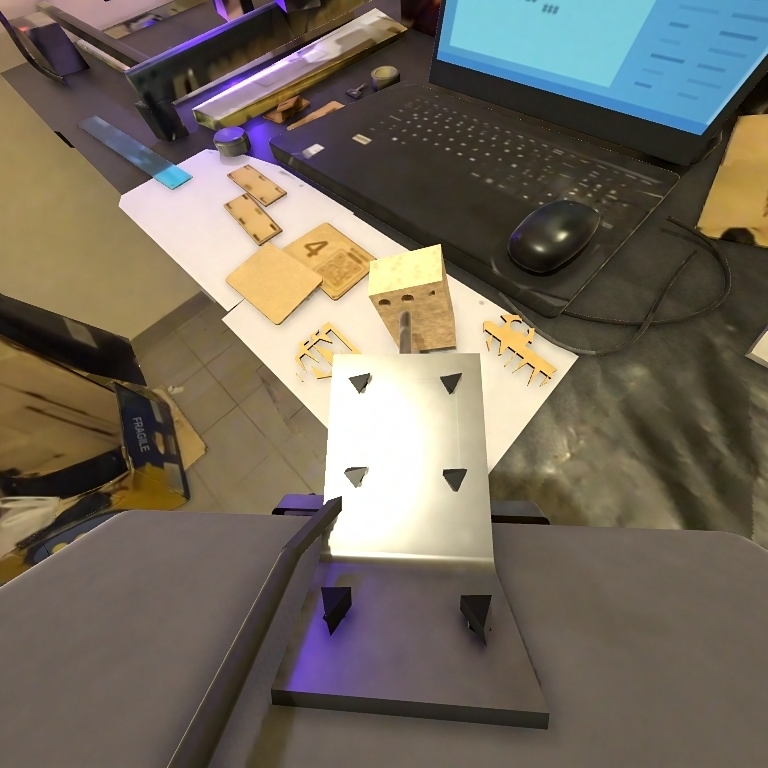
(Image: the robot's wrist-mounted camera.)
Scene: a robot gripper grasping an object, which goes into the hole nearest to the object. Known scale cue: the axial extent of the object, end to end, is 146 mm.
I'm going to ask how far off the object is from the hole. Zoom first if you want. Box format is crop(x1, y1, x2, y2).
crop(360, 260, 460, 360)
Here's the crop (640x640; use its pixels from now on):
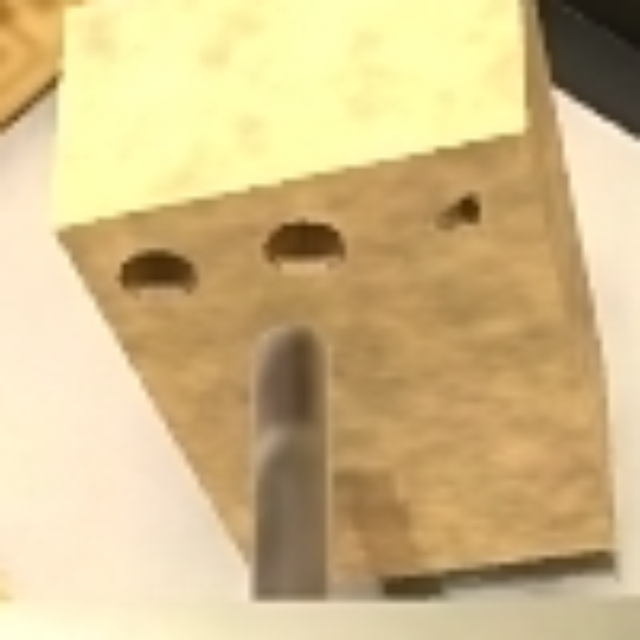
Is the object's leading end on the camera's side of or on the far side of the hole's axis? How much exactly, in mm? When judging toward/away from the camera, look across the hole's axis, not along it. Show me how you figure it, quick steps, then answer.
Leading end at (291, 350), hole at (305, 249)
Gap along the axis ≈ 12.7 mm
Pushed straight in, it lands at (292, 255)
Its miss has a component of 6.8 px away from the camera
Scale that way ≈ 6.08 px/mm
Offset = 6.8 / 6.08 = 1.1 mm
So: 1.1 mm to the far side
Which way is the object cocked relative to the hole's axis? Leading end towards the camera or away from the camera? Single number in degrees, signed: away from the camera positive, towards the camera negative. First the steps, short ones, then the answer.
If it were straight, the object would be seen about 53° from end-on
It's seen about 46° from end-on
Its tail end leans 53 - 46 = 7° towards the camera, so its leading end points away from the camera
So: 7
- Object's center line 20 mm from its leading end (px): (291, 495)
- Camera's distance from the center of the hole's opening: 20.7 cm
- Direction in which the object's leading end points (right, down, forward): [0.04, -0.86, 0.51]
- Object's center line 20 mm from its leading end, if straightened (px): (289, 510)
